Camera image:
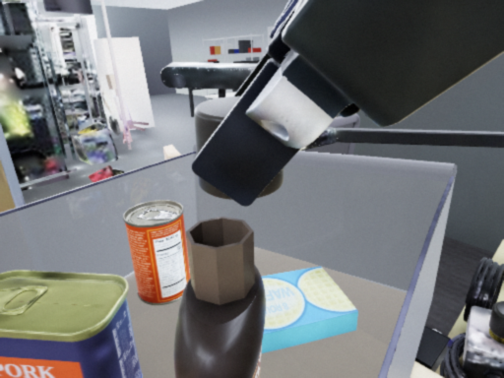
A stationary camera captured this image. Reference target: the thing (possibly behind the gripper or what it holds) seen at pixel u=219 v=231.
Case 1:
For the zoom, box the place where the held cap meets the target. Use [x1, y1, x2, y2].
[130, 90, 310, 270]
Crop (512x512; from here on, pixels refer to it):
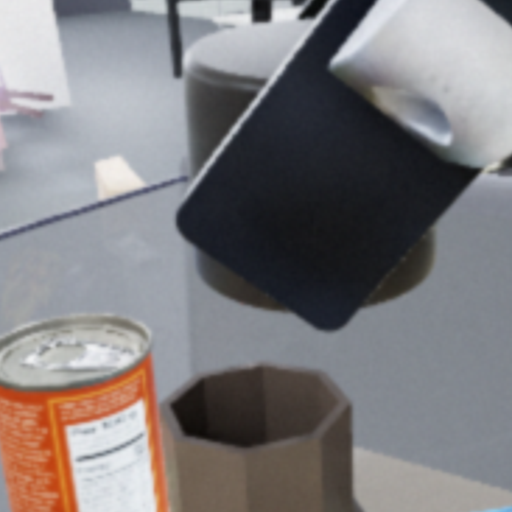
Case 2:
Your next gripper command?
Swing the held cap's rear end 7° farther from the camera, pivoting on its lower end. Move the held cap 9.0 mm left and 2.1 mm closer to the camera. Then guide it straight on.
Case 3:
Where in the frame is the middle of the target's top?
[253, 403]
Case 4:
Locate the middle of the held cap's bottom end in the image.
[315, 255]
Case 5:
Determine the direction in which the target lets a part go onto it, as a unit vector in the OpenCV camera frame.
[0.03, 0.93, 0.37]
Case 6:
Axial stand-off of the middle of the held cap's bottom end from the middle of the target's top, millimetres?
19.3 mm
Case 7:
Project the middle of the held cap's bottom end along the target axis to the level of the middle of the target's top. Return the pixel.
[321, 391]
